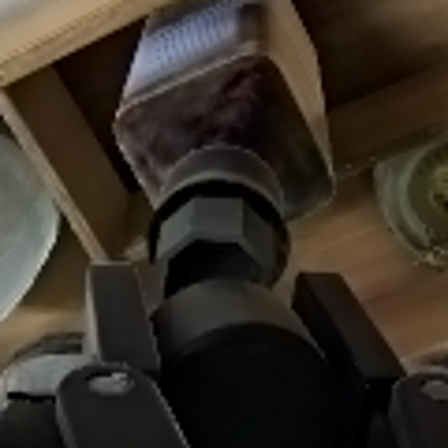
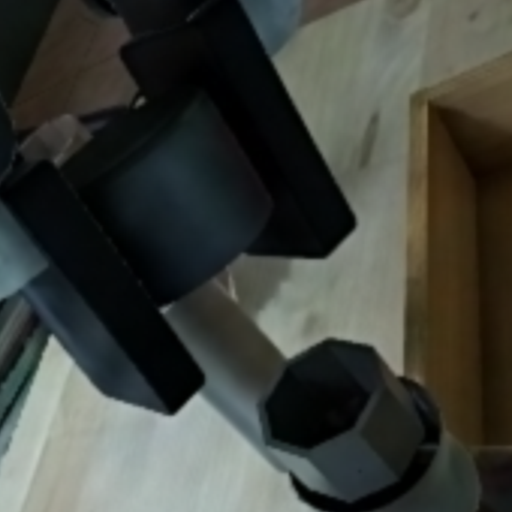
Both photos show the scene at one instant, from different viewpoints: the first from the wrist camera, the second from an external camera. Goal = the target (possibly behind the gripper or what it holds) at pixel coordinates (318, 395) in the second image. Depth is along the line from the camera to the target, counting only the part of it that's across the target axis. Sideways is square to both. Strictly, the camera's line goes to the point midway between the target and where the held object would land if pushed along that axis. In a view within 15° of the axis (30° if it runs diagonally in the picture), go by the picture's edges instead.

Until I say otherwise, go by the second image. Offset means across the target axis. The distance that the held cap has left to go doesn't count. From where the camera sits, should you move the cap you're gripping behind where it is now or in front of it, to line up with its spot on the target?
In front
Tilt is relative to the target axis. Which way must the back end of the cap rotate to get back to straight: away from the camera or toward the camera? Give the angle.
Toward the camera, 15°
